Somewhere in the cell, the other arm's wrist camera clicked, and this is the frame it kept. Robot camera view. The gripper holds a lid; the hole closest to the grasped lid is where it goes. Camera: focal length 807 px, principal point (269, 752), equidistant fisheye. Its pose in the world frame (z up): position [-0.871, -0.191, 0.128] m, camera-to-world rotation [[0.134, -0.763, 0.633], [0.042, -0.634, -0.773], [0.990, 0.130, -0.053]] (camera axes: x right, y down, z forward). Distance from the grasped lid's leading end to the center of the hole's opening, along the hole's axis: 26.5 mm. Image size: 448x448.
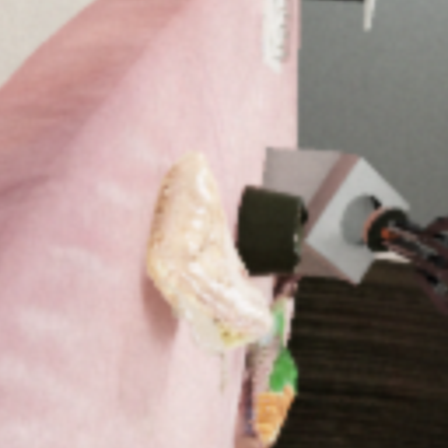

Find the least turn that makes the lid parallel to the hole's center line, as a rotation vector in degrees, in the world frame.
[-9, -1, -9]
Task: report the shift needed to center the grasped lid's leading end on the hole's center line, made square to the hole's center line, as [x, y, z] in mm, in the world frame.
[-0.7, -0.7, -0.7]
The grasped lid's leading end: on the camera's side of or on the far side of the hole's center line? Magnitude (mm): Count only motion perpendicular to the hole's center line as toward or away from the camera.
Unclear from this view: probably between 15.0 mm to the camera's side and 8.0 mm to the far side. A closer look or another angle would help.
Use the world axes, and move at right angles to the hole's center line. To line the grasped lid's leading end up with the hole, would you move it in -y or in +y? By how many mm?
Hard to tell from this view: probably between 10.0 mm -y and 8.0 mm +y. I'd look again from closer, or from another side.
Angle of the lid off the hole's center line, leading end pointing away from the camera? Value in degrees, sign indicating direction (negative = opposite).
-5
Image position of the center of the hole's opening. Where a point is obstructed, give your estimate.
(362, 220)
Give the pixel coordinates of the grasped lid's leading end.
(379, 225)
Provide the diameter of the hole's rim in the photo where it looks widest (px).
55
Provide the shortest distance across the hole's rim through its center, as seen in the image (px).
41
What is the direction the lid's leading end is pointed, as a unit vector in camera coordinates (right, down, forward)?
[-0.61, -0.74, 0.28]
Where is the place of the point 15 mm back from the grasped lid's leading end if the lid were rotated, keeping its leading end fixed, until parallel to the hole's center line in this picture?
(389, 228)
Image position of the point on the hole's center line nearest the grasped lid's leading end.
(379, 226)
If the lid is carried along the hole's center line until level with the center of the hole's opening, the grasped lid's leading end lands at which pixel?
(363, 220)
